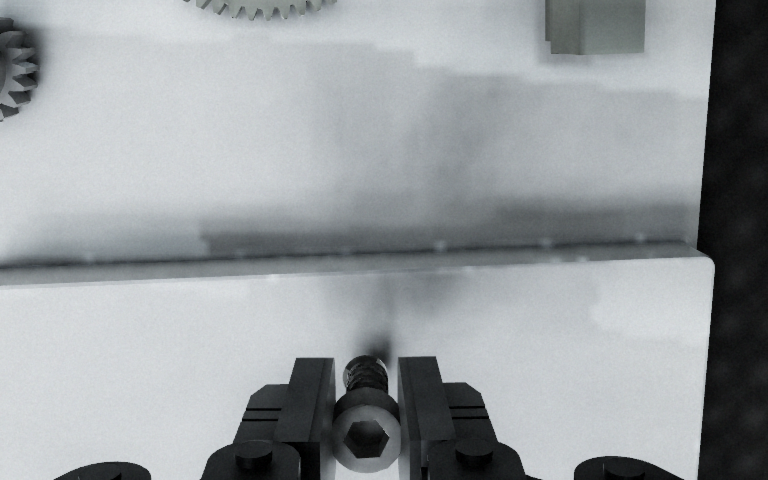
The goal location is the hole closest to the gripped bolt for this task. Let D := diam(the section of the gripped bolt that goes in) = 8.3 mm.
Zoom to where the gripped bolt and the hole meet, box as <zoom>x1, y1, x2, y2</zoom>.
<zoom>320, 330, 460, 470</zoom>
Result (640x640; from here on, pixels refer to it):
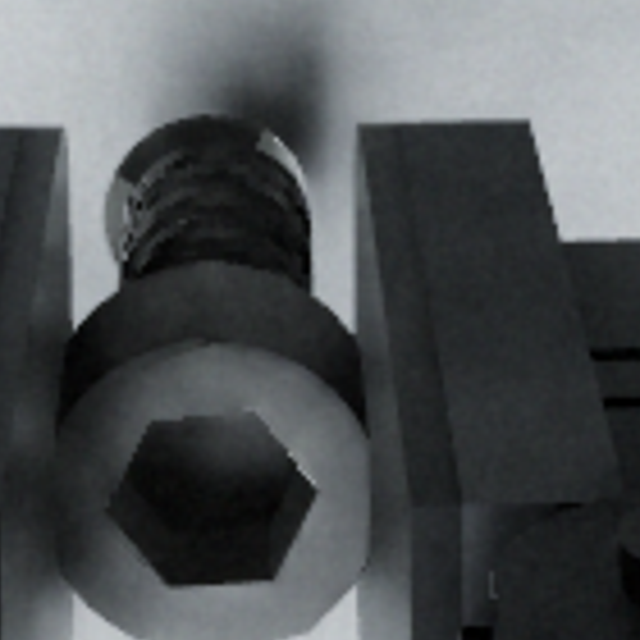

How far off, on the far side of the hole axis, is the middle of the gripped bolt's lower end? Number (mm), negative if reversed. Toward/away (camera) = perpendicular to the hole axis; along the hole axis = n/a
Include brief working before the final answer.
Leading end at (217, 225), hole at (207, 212)
Gap along the axis ≈ 2.5 mm
Pushed straight in, it lands at (210, 203)
Its miss has a component of 7.4 px closer to the camera
Scale that way ≈ 20.75 px/mm
Offset = 7.4 / 20.75 = 0.4 mm
Answer: -0.4

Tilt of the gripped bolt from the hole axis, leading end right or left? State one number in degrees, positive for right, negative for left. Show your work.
Leading end at (217, 225)
20 mm back along its center line: (212, 410)
If it were straight, that would be at (273, 420)
The difference has a component of 55.8 px left
At about 25.51 px/mm, that's 55.8 / 25.51 = 2.2 mm
Its tail end leans asin(2.2 / 20) = 6° that way, so its leading end points right
Answer: 6

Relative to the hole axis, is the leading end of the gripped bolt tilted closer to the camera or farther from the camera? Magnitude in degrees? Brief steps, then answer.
If it were straight, the gripped bolt would be seen about 23° from end-on
It's seen about 21° from end-on
Its tail end leans 23 - 21 = 2° closer to the camera, so its leading end points farther from the camera
Answer: 2 degrees farther
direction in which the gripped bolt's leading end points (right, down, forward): [-0.01, -0.21, 0.98]
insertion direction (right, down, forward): [-0.13, -0.23, 0.97]
